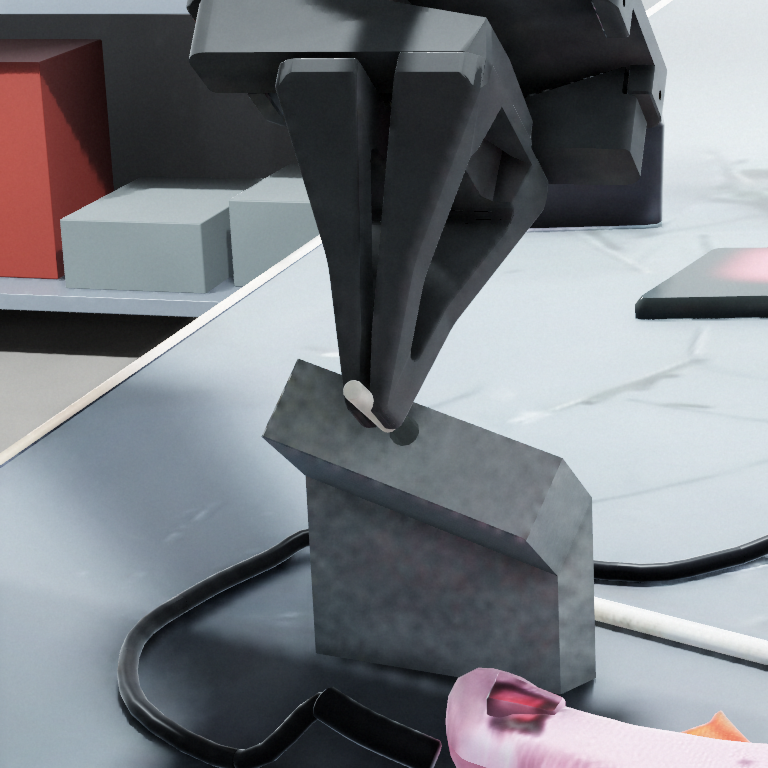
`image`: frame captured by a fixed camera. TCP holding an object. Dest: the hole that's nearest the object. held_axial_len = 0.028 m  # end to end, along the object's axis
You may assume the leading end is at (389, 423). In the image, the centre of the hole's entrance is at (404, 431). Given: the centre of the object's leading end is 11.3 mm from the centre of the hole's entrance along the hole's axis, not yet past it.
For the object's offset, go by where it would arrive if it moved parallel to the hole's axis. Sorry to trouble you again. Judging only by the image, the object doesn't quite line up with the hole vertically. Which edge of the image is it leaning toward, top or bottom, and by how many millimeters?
Bottom, 2 mm
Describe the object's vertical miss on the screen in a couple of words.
Too far down
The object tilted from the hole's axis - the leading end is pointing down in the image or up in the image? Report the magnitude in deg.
Up, 1.4°
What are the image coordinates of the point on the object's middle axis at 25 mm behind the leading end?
(356, 393)
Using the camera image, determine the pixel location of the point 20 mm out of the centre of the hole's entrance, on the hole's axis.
(380, 405)
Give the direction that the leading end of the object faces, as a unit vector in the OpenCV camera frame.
[0.29, 0.28, 0.92]
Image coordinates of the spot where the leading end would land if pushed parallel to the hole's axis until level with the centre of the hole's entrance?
(402, 437)
